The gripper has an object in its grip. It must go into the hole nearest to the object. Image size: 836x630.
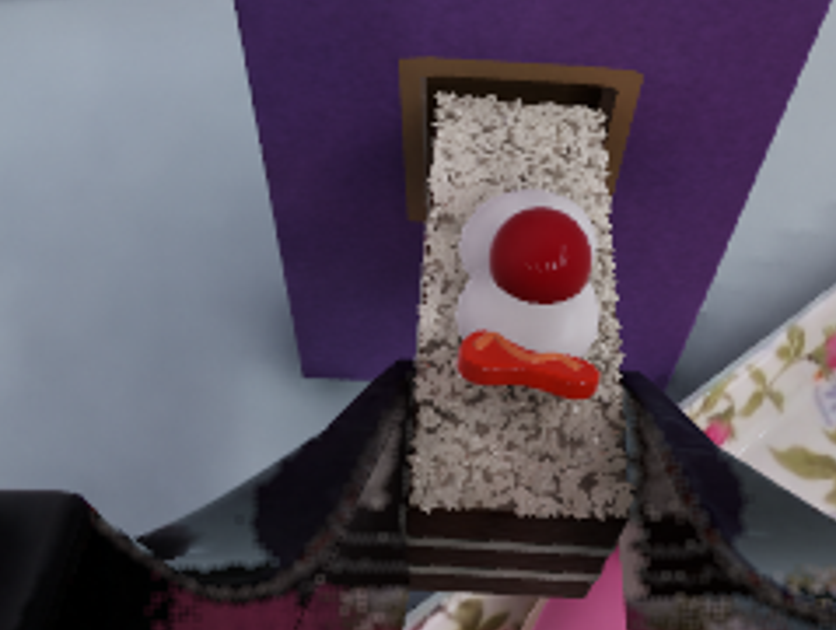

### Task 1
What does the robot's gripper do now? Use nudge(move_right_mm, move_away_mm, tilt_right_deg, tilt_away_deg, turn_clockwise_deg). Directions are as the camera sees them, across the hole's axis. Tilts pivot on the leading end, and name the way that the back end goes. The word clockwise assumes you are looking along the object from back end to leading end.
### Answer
nudge(0.5, -0.1, 0, 1, -3)
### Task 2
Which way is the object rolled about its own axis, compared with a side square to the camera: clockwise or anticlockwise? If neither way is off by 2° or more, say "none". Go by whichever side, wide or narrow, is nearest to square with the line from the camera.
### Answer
Clockwise
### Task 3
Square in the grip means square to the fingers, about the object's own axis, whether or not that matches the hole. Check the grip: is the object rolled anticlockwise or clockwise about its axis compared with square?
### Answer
Clockwise
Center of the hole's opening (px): (512, 152)
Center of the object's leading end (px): (509, 158)
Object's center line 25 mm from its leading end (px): (509, 270)
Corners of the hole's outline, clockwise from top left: (421, 74), (619, 85), (588, 217), (420, 209)
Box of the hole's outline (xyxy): [420, 74, 619, 217]
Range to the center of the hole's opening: 17.4 cm
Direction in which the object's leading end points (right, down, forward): [0.01, -0.78, 0.62]
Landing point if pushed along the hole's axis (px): (509, 152)
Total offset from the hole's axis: 1 mm
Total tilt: 1°
